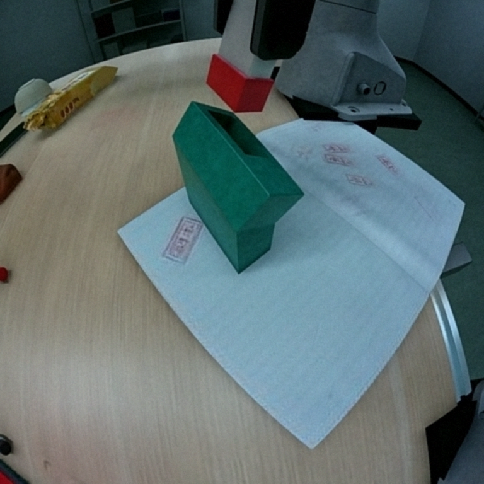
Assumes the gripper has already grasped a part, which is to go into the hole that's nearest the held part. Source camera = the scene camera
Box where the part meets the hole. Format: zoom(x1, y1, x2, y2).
zoom(130, 0, 340, 210)
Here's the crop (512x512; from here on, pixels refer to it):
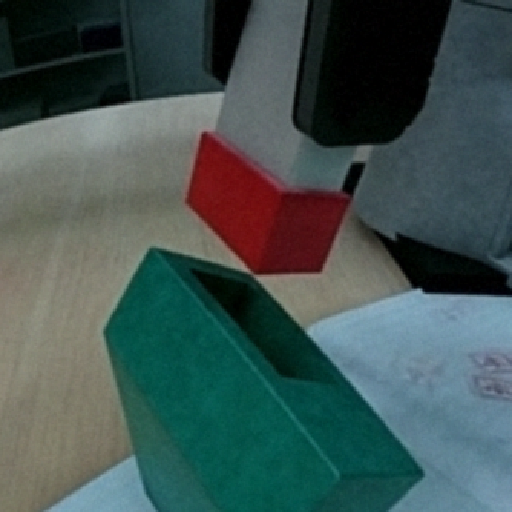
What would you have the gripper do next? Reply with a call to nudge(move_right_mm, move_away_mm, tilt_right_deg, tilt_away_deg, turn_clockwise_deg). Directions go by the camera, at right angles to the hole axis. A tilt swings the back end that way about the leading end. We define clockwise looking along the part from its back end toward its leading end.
nudge(15.0, -7.8, 16, 14, -5)
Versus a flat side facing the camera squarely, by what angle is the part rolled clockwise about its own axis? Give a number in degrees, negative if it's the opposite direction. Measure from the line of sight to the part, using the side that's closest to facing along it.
-35
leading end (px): (249, 235)
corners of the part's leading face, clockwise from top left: (183, 203), (246, 202), (322, 274), (254, 277)
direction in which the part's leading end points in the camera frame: [-0.27, 0.50, 0.82]
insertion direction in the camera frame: [-0.56, 0.57, 0.61]
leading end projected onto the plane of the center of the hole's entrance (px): (217, 282)
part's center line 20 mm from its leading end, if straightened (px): (297, 169)
